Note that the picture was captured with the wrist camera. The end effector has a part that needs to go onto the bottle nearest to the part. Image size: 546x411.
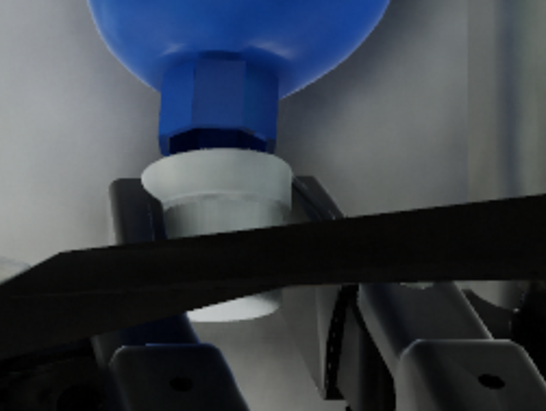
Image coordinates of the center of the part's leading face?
[215, 173]

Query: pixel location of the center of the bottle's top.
[216, 147]

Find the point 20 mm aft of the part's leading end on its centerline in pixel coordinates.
[221, 289]

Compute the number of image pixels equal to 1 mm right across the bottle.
6.2

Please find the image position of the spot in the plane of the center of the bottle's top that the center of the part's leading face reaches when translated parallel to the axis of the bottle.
[216, 161]

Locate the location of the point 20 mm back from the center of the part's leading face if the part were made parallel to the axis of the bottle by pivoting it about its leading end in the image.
[208, 288]

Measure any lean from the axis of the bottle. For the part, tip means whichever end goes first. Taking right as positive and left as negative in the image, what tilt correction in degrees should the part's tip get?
6°

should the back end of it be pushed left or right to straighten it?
left

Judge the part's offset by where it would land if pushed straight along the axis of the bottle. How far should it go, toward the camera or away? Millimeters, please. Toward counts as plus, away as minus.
+6 mm

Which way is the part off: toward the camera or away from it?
Away from the camera, 6 mm.
